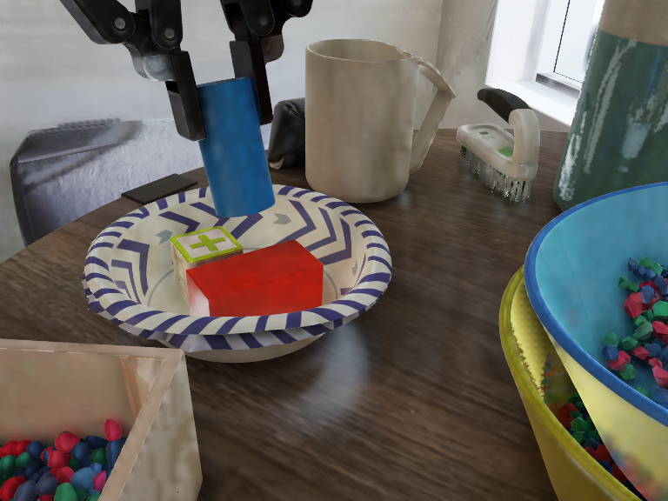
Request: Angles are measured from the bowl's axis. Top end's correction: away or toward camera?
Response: toward
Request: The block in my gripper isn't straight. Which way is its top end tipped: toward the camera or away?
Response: Away from the camera.
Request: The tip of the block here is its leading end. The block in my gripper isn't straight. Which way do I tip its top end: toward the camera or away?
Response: Toward the camera.
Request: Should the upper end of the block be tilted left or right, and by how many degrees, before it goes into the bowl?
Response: Right, 9.3 degrees
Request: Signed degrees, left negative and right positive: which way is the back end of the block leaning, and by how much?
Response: -9.3°
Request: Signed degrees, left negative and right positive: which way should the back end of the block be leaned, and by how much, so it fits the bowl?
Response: +9.3°
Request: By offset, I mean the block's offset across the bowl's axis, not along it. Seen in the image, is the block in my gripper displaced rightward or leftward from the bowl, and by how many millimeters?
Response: Rightward, 2.3 mm
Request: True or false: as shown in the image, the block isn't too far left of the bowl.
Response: True
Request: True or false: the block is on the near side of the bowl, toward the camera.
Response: False
